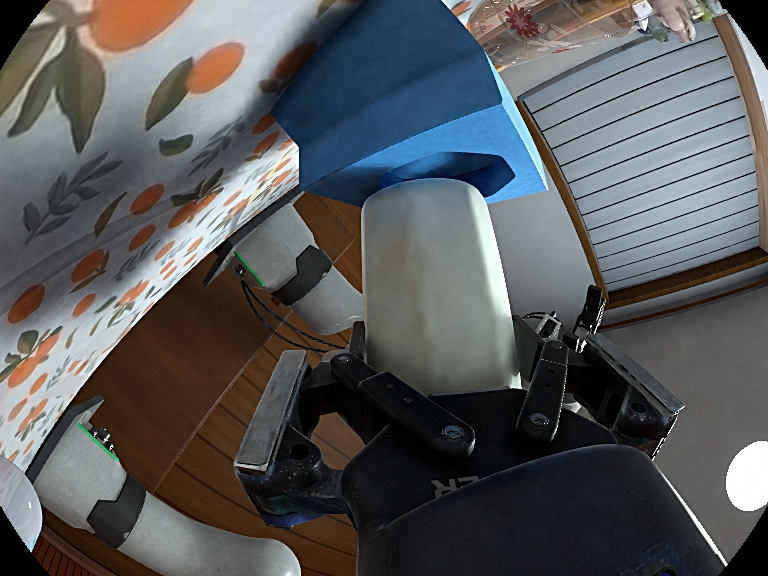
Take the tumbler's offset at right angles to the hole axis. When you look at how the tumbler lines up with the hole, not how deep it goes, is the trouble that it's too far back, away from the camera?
Yes
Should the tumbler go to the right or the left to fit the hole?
It should go to the right.
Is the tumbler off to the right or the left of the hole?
It's off to the left.
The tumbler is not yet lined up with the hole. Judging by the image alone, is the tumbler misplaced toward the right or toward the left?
Toward the left
